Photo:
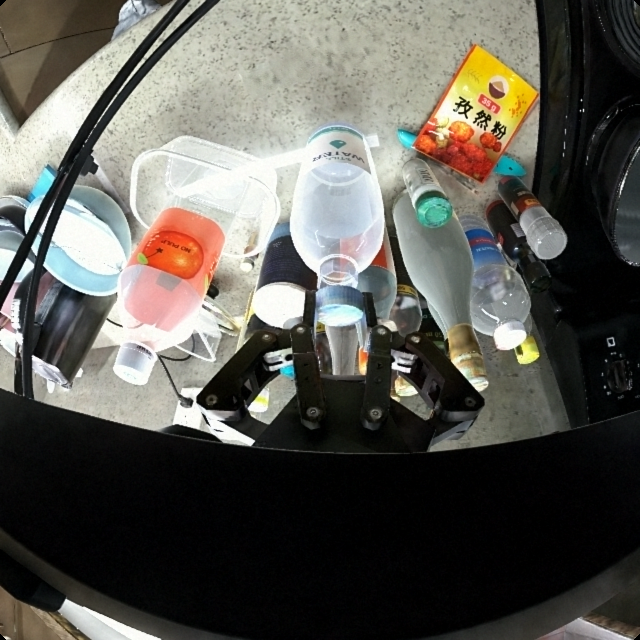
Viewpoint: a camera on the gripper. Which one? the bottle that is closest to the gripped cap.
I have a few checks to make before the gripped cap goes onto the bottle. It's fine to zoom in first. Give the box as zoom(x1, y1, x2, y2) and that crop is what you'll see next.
zoom(270, 240, 370, 340)
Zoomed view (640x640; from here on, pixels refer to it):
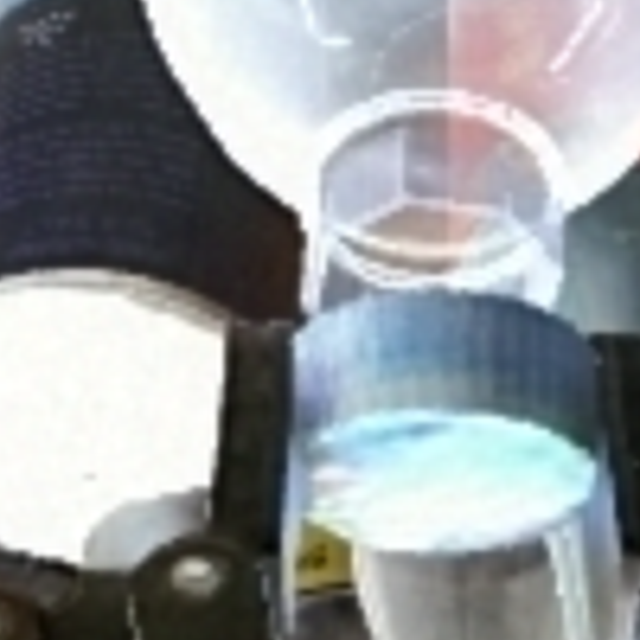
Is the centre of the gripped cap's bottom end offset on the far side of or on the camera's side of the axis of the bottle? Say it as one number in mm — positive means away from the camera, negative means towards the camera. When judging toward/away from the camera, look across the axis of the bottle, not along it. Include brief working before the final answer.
Leading end at x=440, y=369, bottle at x=431, y=289
Gap along the axis ≈ 6.0 mm
Pushed straight on, it lands at x=441, y=327
Its miss has a component of 37.7 px away from the camera
Scale that way ≈ 6.55 px/mm
Offset = 37.7 / 6.55 = 5.8 mm
So: 5.8
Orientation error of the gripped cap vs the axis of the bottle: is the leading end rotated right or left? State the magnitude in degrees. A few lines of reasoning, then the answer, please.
Leading end at x=440, y=369
10 mm back along its center line: x=440, y=454
If it were straight, that would be at x=440, y=442
The difference has a component of 0.5 px right
At about 9.83 px/mm, that's 0.5 / 9.83 = 0.1 mm
Its rear end leans asin(0.1 / 10) = 1° that way, so its leading end points left
So: 1° left
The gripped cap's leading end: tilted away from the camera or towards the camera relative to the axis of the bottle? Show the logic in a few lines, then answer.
If it were straight, the gripped cap would be seen about 48° from end-on
It's seen about 60° from end-on
Its rear end leans 60 - 48 = 12° away from the camera, so its leading end points towards the camera
So: towards
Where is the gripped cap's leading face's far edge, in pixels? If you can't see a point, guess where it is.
x=439, y=442
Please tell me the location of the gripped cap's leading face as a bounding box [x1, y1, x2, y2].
[282, 285, 599, 441]
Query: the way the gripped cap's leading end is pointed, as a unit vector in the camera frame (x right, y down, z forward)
[0.03, -0.90, 0.43]
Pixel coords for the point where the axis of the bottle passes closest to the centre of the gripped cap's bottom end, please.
x=431, y=331
